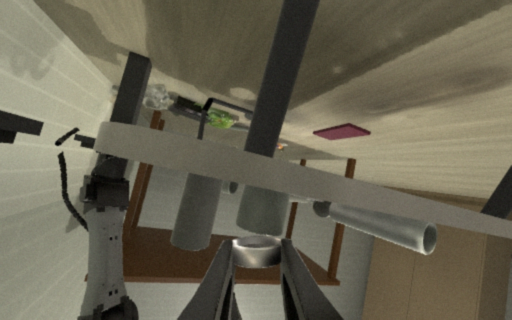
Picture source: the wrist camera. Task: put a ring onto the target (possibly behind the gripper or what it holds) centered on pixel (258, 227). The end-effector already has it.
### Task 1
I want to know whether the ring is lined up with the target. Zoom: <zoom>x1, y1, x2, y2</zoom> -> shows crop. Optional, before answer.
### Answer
<zoom>200, 180, 310, 290</zoom>
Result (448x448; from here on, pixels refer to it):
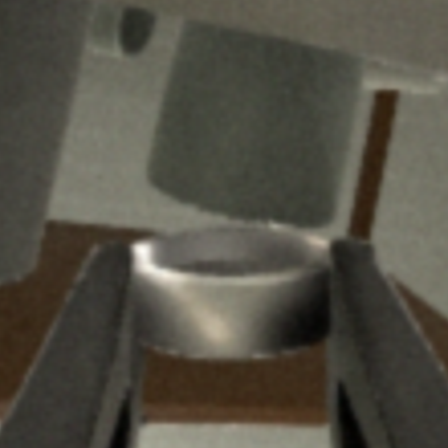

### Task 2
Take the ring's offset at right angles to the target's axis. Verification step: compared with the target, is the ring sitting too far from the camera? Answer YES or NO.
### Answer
NO

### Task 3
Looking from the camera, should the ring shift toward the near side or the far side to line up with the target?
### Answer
Far side

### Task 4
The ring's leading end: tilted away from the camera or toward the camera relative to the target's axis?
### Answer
Away

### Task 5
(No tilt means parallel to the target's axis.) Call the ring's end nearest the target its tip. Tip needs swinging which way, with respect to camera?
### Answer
Toward the camera.

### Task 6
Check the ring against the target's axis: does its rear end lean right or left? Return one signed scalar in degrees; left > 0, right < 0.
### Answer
-13

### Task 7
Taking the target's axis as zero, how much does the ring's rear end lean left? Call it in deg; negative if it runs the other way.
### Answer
-13
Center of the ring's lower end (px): (231, 250)
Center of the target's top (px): (239, 193)
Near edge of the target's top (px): (233, 220)
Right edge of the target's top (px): (336, 216)
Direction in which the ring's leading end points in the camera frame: [-0.01, -0.99, 0.15]
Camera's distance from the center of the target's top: 11.2 cm
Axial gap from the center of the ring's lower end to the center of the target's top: 0.51 cm
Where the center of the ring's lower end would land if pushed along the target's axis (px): (239, 208)
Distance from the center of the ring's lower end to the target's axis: 0.74 cm
